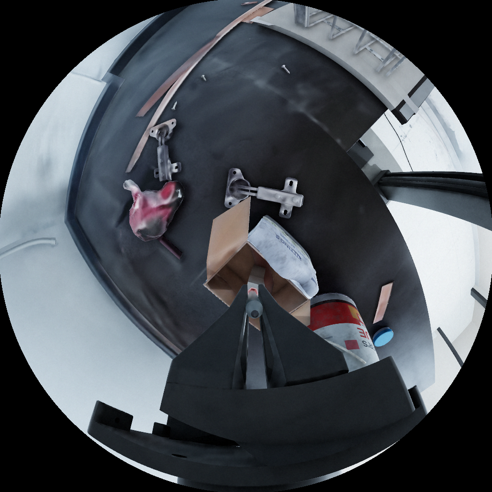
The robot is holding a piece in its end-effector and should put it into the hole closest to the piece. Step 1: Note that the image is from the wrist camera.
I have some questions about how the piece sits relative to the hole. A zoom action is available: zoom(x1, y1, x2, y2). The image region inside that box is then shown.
zoom(200, 240, 300, 340)
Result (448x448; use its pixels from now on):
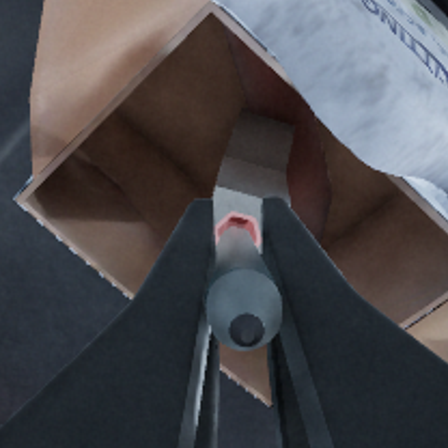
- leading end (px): (235, 242)
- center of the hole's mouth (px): (237, 235)
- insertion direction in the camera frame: [0.07, 0.00, 1.00]
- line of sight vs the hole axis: 16°
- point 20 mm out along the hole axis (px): (235, 256)
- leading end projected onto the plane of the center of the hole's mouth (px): (237, 227)
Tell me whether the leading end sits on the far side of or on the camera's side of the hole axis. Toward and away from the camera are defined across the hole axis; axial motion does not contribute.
camera's side
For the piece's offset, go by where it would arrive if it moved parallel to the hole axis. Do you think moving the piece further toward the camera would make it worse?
Yes
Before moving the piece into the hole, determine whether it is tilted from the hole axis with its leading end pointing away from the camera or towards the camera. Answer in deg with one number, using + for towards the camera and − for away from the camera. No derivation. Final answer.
-13
